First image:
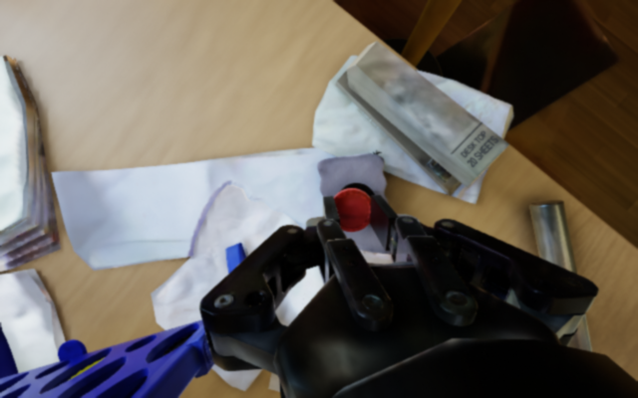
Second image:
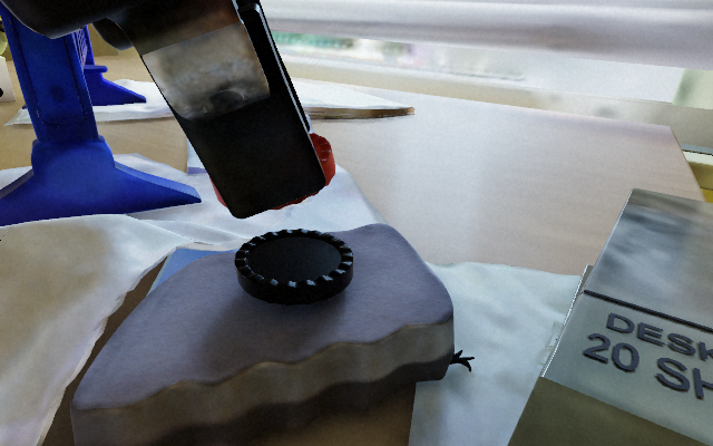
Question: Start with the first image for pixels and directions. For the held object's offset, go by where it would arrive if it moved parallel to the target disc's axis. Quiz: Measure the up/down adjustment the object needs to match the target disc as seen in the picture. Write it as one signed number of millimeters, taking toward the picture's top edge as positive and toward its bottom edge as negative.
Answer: +4 mm
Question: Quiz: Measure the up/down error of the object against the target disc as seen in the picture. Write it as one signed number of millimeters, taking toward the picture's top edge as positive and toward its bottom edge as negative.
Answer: -4 mm
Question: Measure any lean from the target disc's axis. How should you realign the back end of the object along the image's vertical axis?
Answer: Tilt it up
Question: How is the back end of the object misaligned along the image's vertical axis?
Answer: Tilted down
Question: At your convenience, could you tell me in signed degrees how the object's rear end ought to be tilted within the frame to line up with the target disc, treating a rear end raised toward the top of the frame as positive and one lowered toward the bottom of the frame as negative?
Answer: +12°
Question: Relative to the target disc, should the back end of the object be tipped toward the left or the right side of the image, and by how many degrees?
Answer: Toward the left side, 7 degrees
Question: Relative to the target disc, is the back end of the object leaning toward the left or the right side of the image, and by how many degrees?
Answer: Toward the right side, 7 degrees
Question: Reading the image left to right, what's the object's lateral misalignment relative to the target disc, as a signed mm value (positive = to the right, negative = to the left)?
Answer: -6 mm
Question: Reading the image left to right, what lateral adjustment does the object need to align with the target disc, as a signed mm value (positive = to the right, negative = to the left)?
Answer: +6 mm
